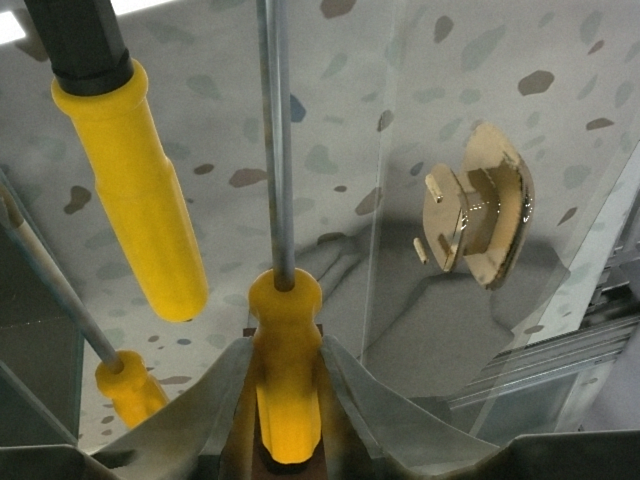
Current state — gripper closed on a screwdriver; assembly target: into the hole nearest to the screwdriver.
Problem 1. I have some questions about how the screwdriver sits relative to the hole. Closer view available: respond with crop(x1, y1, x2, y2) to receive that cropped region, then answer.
crop(180, 280, 380, 480)
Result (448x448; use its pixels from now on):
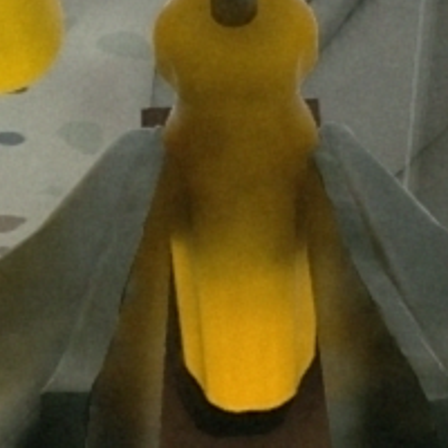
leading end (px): [250, 358]
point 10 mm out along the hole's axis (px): [236, 344]
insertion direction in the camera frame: [-0.02, 0.66, 0.75]
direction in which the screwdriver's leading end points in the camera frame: [-0.01, 0.77, 0.64]
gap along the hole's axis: 4.1 mm
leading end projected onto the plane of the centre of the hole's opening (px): [250, 369]
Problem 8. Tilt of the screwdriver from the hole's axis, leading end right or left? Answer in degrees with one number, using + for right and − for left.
-1
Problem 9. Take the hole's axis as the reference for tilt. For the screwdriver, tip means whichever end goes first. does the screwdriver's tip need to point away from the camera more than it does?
yes
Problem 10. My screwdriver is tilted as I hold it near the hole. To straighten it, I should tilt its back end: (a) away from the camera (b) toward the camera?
b
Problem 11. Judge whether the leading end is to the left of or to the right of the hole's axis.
right
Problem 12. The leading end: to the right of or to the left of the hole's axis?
right
